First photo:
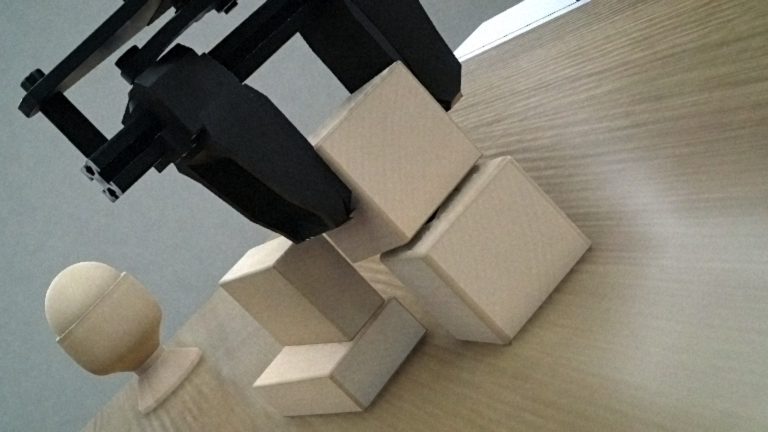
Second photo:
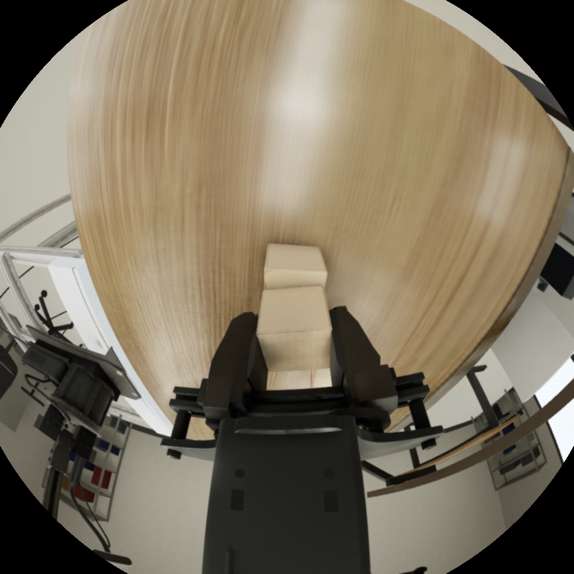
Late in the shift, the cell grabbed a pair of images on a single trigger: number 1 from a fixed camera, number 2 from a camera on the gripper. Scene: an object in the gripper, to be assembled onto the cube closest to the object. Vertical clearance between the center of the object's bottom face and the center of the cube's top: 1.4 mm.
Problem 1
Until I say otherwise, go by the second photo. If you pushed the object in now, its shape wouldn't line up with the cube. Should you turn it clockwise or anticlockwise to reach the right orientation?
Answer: Turn it clockwise.
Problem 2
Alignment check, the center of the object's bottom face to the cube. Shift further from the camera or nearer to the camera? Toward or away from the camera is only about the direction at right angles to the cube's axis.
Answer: Nearer
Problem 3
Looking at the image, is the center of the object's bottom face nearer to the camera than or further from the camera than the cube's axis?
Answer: Further
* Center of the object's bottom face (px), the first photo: (417, 210)
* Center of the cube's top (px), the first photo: (439, 207)
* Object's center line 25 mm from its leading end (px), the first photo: (345, 134)
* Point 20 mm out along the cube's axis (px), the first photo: (380, 145)
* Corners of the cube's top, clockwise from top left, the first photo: (457, 167), (509, 152), (418, 253), (375, 258)
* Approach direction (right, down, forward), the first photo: [0.69, 0.70, 0.18]
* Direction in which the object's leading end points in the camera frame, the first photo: [0.68, 0.71, 0.17]
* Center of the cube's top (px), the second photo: (294, 294)
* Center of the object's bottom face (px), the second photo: (295, 310)
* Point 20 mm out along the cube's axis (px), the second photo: (295, 322)
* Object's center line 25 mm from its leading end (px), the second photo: (297, 346)
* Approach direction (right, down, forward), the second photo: [-0.01, -0.58, 0.81]
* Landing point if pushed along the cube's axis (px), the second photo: (295, 308)
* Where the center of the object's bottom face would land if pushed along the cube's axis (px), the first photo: (421, 214)
